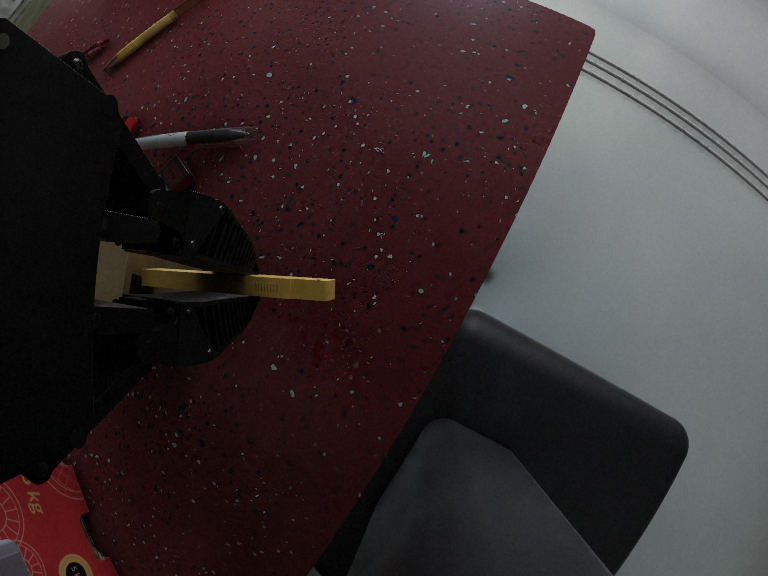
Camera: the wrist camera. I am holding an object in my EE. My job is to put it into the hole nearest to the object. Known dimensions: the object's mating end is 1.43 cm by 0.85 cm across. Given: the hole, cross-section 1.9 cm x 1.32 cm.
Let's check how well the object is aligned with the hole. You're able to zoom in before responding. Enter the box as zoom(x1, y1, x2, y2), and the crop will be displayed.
zoom(90, 200, 240, 350)
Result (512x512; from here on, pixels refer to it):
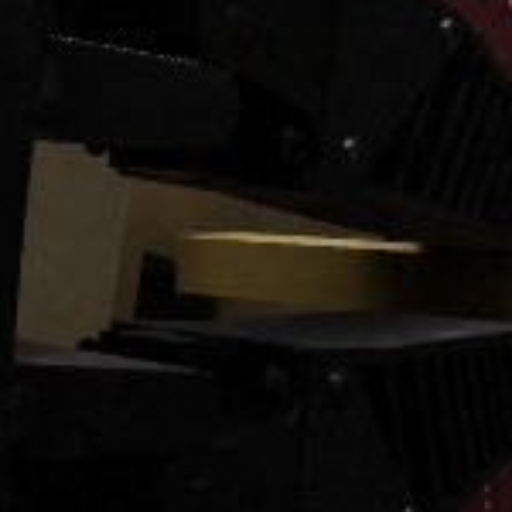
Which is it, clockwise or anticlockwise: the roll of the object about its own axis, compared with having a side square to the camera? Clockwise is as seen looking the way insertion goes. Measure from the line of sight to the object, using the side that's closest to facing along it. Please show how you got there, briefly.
Across its leading end, its midline runs from [204, 288] to [204, 234]
Square to the camera, that would run from [202, 288] to [206, 234]
So it's rolled about 6° anticlockwise
=> anticlockwise
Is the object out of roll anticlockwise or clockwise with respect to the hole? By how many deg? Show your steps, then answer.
Across its leading end, its midline runs from [204, 288] to [204, 234]
Matched to the hole, that would run from [200, 288] to [209, 234]
So it's rolled about 14° anticlockwise
=> anticlockwise, 14°
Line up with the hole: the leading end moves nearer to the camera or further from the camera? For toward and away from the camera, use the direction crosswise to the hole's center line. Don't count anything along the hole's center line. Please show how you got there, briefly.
Leading end at [204, 261], hole at [176, 304]
Gap along the axis ≈ 2.8 mm
Pushed straight in, it lands at [191, 260]
Its miss has a component of 12.1 px further from the camera
Scale that way ≈ 4.1 px/mm
Offset = 12.1 / 4.1 = 3.0 mm
=> nearer
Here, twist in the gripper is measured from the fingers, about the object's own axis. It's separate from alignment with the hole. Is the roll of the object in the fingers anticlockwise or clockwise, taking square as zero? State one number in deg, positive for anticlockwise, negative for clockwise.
6
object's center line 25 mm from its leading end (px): [323, 270]
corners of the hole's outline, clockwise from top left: [143, 250], [220, 273], [208, 355], [131, 338]
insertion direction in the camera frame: [-0.99, -0.05, 0.13]
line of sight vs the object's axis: 46°
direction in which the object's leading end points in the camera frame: [-0.98, -0.07, 0.17]
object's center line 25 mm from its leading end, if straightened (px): [328, 268]
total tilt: 3°
